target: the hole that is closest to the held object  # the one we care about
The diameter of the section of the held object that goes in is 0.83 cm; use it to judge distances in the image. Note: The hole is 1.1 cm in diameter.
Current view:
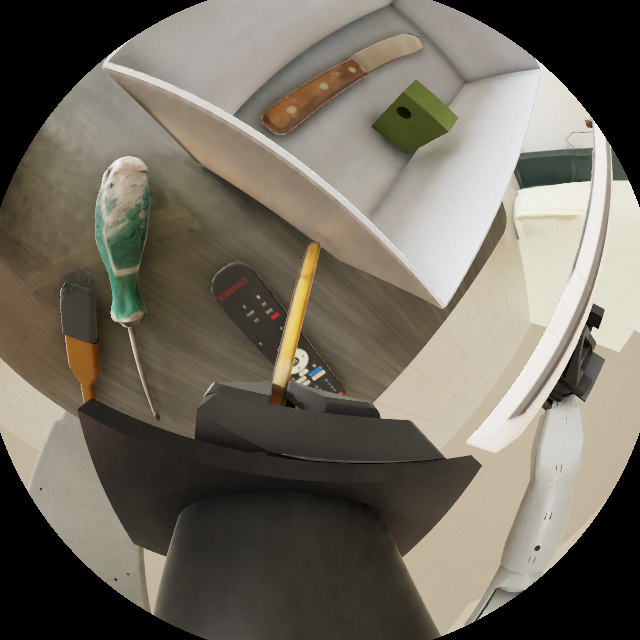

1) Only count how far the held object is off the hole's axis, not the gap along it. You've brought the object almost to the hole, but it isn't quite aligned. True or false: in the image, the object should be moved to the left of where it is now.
True
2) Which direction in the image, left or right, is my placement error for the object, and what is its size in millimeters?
Right, 4 mm
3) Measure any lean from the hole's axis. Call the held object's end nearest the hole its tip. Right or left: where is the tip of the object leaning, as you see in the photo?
left
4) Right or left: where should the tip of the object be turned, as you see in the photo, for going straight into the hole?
right
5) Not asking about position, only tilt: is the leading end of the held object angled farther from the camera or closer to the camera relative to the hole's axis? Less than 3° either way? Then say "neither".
Farther
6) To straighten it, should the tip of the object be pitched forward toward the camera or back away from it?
The tip should be pitched forward toward the camera.
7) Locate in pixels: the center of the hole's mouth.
(403, 112)
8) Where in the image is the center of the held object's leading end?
(314, 241)
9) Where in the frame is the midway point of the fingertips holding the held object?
(277, 390)
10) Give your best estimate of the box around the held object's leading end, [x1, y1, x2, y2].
[308, 239, 321, 244]
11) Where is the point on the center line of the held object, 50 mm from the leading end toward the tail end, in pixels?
(292, 327)
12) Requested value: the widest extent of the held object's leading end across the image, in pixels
13 px
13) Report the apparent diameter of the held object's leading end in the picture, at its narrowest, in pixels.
3 px
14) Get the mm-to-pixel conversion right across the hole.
1.5
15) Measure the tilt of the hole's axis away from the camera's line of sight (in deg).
47°
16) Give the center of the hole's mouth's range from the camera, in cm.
18.2 cm
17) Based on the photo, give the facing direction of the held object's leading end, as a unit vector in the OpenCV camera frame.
[0.25, -0.96, -0.11]
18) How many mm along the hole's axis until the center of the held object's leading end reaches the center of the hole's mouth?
113 mm
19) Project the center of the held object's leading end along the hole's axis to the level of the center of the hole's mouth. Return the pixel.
(408, 116)
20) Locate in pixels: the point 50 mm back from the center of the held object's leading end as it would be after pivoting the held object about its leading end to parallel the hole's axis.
(268, 315)
